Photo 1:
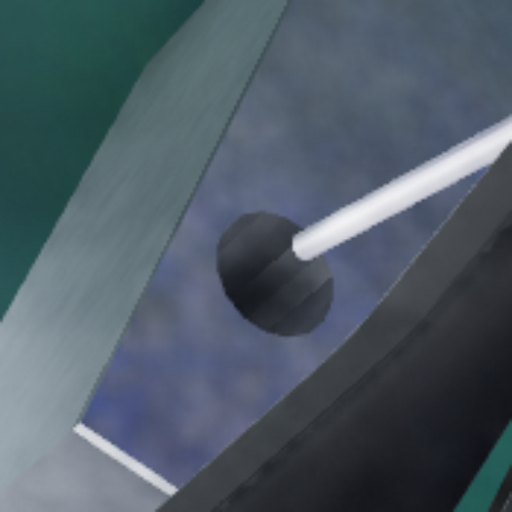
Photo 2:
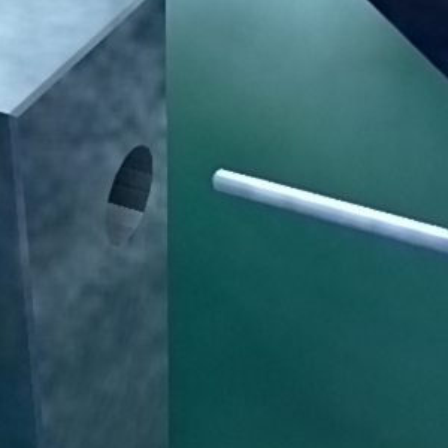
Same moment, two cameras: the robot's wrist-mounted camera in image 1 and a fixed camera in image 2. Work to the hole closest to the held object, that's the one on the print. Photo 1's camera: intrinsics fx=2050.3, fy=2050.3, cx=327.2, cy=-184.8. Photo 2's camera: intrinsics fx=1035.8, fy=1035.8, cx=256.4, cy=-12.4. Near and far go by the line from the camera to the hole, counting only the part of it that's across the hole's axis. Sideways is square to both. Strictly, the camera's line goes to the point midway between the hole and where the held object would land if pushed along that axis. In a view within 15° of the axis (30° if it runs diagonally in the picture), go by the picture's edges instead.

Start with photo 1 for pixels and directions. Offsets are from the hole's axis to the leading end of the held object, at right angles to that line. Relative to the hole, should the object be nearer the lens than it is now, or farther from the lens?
Farther

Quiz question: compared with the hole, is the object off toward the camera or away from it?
Toward it

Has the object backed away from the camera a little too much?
No

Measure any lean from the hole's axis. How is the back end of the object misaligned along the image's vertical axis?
Tilted down

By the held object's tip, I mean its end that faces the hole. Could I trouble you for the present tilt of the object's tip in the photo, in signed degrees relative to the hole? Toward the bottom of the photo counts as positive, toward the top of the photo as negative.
-8°
